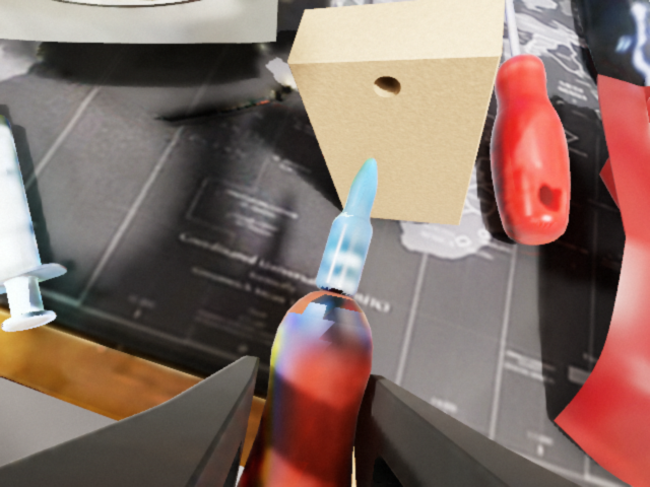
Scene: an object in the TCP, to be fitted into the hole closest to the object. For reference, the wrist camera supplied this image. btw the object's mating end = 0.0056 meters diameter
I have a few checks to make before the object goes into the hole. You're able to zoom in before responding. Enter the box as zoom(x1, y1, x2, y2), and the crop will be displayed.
zoom(240, 20, 560, 340)
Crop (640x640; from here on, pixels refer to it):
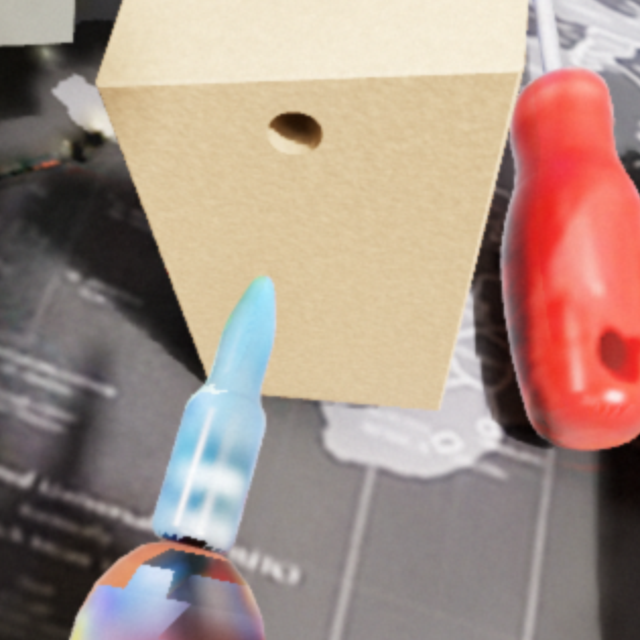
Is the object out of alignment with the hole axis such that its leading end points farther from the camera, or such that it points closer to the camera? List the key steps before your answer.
If it were straight, the object would be seen about 55° from end-on
It's seen about 65° from end-on
Its tail end leans 65 - 55 = 10° farther from the camera, so its leading end points closer to the camera
=> closer
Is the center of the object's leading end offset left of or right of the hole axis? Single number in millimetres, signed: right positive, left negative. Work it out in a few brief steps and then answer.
Leading end at (263, 277), hole at (294, 134)
Gap along the axis ≈ 20.3 mm
Pushed straight in, it lands at (293, 131)
Its miss has a component of 1.7 px left
Scale that way ≈ 8.67 px/mm
Offset = 1.7 / 8.67 = 0.2 mm
=> -0.2
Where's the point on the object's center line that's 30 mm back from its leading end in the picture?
(202, 556)
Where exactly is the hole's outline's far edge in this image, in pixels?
(290, 154)
